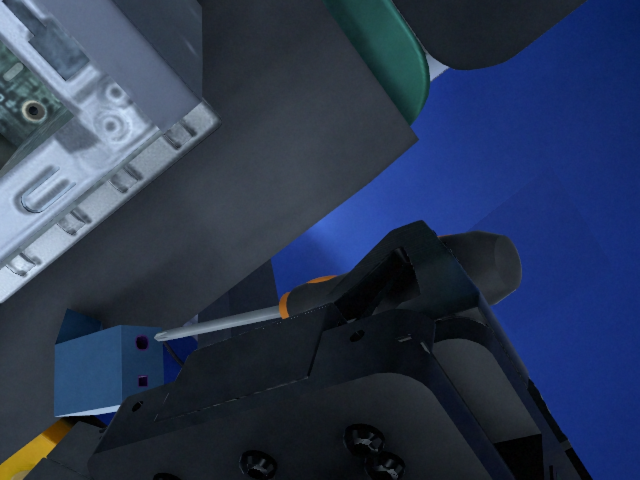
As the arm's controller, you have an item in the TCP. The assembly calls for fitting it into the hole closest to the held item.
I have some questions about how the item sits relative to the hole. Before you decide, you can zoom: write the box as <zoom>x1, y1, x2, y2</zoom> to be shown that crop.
<zoom>120, 290, 220, 390</zoom>
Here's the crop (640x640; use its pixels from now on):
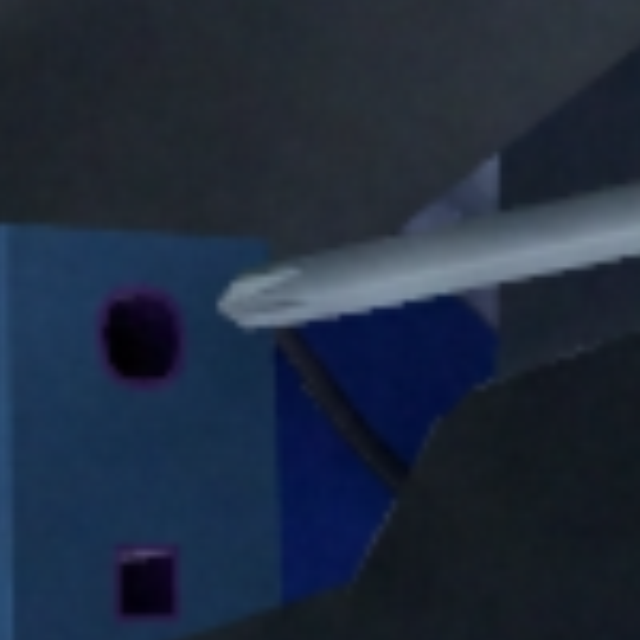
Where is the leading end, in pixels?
x=228, y=305
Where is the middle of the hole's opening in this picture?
x=141, y=337
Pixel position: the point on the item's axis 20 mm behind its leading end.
x=414, y=265
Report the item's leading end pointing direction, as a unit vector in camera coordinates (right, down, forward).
[-0.74, 0.22, 0.64]
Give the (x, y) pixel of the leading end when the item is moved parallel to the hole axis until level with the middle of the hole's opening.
x=133, y=331
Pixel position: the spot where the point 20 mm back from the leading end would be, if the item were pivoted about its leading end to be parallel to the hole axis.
x=418, y=253
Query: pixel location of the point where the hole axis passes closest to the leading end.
x=237, y=311
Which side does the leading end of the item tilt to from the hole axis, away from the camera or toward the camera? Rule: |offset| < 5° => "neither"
neither
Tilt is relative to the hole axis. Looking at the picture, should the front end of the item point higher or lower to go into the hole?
lower
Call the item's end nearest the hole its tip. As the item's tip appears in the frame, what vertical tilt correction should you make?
Tip tilted down
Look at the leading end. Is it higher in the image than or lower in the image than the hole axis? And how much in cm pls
0.06 cm higher
